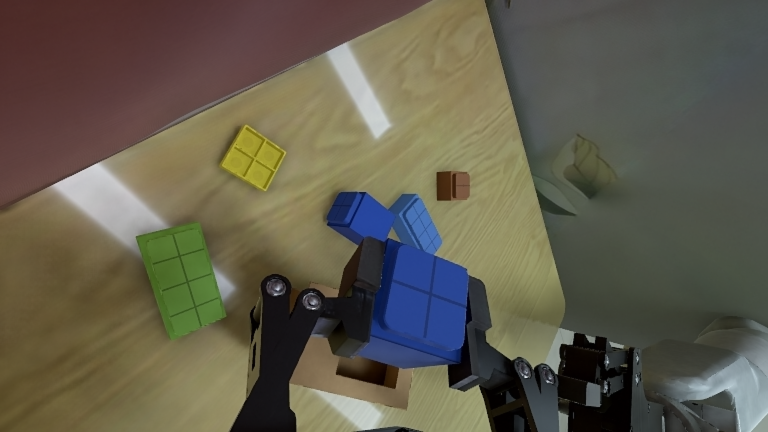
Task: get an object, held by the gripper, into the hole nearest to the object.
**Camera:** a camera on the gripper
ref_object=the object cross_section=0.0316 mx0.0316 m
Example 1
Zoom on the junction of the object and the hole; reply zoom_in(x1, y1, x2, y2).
zoom_in(280, 220, 490, 430)
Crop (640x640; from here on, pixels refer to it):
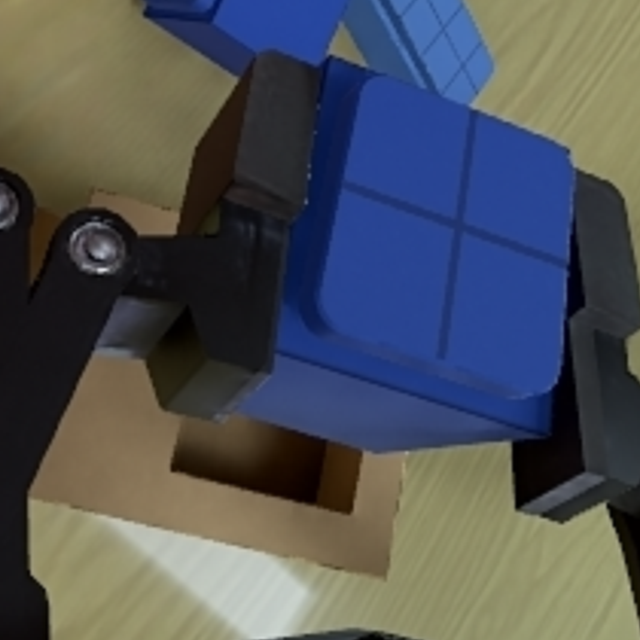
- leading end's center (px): (297,299)
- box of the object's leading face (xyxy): [153, 153, 417, 455]
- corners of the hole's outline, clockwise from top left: (218,276), (386,321), (351,515), (168,471)
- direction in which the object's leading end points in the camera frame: [-0.39, 0.43, 0.82]

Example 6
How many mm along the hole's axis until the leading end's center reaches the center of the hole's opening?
Can't tell exactly from nearly end-on: roughly 52 to 72 mm. A side view would settle it.
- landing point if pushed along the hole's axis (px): (228,332)
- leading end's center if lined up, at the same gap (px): (372,381)

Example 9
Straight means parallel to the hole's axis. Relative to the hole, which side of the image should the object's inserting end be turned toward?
Right

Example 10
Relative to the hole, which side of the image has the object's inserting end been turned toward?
Left

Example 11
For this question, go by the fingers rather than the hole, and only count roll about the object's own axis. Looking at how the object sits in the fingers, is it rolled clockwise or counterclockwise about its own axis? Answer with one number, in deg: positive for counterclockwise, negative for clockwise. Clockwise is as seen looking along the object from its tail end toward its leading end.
0

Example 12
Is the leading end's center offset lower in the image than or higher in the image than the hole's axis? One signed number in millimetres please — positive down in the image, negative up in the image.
-10

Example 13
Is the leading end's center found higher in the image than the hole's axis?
yes

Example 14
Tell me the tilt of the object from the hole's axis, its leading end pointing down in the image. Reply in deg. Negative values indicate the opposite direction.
3

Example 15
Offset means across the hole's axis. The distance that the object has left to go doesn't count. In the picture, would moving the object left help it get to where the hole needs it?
No

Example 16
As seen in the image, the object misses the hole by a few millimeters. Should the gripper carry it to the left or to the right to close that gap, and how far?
To the right, 10 mm
